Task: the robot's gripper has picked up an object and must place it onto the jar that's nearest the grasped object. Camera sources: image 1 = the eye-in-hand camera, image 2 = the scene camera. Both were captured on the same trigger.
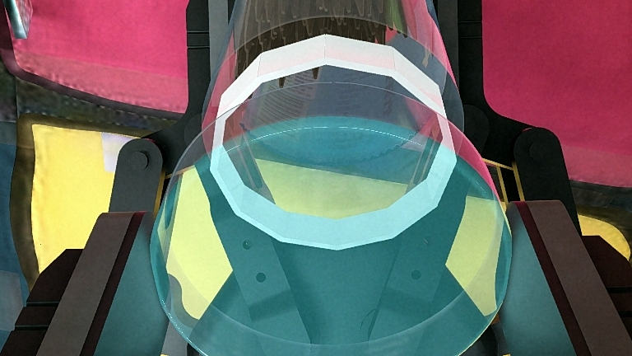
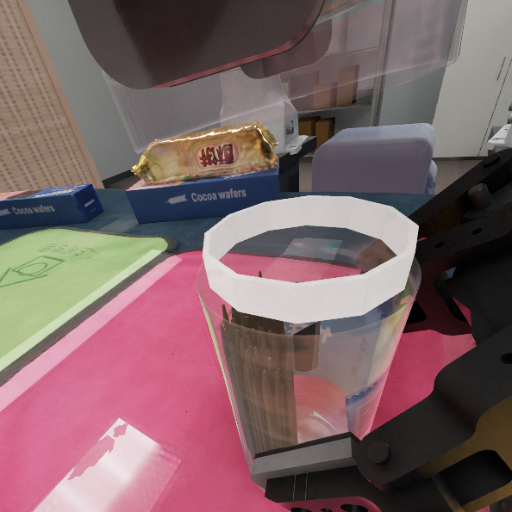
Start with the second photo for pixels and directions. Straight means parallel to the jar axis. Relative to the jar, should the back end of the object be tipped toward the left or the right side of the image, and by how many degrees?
Toward the right side, 7 degrees

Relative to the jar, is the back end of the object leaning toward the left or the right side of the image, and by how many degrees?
Toward the left side, 7 degrees

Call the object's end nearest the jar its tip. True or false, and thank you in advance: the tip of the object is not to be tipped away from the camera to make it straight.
False

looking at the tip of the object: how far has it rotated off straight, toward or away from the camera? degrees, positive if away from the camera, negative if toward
-2°

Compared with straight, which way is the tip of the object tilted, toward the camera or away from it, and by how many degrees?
Toward the camera, 2°

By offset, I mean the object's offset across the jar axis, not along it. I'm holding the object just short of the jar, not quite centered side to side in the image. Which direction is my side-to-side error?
Leftward.
